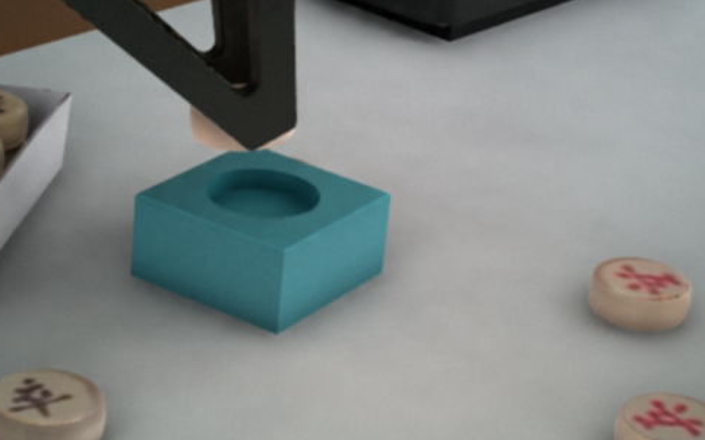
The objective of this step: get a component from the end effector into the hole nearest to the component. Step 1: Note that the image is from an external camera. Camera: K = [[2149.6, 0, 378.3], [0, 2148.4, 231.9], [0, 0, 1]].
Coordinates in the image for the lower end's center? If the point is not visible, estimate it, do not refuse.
(243, 135)

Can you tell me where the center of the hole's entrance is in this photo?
(262, 192)

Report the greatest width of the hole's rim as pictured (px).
116

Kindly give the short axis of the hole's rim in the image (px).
48

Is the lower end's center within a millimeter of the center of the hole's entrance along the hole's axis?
No

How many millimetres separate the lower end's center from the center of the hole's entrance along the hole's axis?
16.5 mm

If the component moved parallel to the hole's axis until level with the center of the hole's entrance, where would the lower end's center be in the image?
(238, 194)

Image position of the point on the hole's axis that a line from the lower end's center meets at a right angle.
(267, 134)

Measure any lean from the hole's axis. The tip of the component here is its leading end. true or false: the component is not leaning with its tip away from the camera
true

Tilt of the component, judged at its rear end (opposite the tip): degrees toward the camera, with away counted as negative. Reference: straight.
-2.5°

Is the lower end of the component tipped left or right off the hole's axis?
Right

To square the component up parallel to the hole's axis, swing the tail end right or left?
Right

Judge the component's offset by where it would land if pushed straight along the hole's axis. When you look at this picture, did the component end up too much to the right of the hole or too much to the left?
left

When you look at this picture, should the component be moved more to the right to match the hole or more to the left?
right
